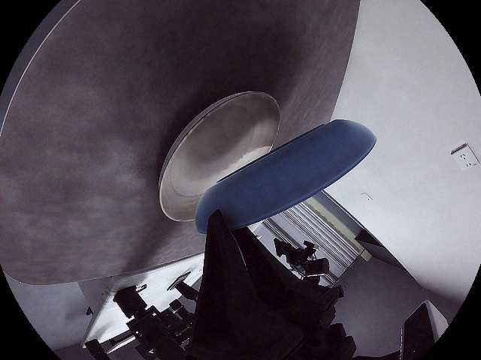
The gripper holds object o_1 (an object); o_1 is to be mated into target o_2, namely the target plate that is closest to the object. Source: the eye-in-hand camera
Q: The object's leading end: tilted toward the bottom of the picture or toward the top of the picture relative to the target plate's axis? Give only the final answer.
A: Up
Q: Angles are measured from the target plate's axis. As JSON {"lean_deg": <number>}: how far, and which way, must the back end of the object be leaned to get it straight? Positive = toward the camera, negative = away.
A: {"lean_deg": 20}
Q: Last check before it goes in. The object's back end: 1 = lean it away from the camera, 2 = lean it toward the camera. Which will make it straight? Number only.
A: 2
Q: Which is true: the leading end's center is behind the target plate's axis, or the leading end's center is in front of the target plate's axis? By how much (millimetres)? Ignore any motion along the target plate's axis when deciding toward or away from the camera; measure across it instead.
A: Hard to tell from this view: probably between 39.0 mm in front and 27.0 mm in front. A closer look or another angle would help.
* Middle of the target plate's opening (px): (230, 165)
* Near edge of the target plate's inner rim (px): (183, 140)
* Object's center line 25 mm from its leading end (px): (281, 174)
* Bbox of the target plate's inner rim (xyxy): [162, 94, 278, 220]
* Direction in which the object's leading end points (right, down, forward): [-0.48, -0.87, -0.05]
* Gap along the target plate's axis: 40.1 mm
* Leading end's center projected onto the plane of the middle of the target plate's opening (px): (241, 131)
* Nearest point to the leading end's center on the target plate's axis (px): (253, 185)
